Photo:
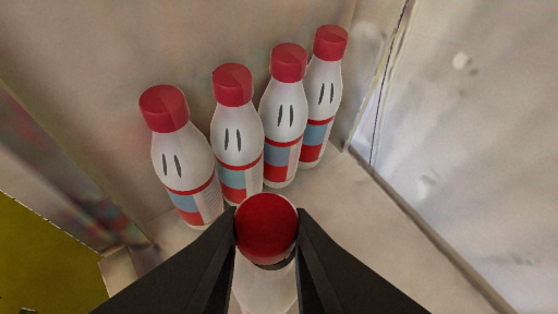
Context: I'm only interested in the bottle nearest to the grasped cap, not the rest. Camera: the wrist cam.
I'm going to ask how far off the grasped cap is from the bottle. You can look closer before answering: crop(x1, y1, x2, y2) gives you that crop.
crop(190, 160, 320, 290)
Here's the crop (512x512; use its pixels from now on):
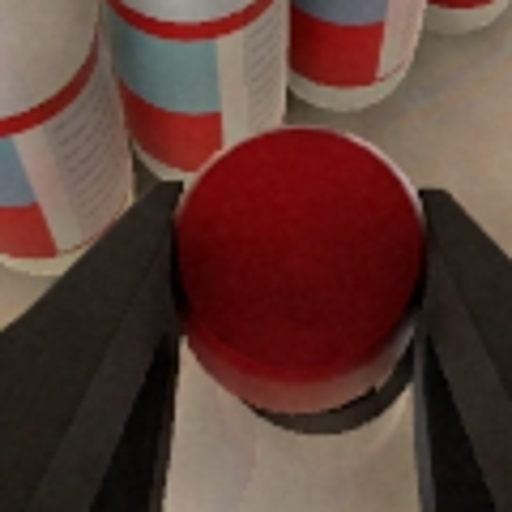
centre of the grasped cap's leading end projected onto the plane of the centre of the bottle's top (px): [298, 289]
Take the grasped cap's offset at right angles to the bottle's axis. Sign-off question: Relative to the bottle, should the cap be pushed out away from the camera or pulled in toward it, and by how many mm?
In toward the camera, 4 mm
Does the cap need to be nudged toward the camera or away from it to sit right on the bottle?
Toward it
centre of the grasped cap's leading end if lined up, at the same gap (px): [320, 321]
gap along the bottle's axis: 2 mm
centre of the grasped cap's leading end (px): [298, 284]
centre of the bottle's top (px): [319, 326]
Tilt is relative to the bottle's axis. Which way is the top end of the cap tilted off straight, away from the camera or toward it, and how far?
Toward the camera, 5 degrees
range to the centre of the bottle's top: 11.8 cm
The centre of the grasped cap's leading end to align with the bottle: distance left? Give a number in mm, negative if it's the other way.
-3
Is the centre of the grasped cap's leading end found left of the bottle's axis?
yes
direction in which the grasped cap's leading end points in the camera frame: [-0.05, 0.49, 0.87]
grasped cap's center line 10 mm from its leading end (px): [299, 256]
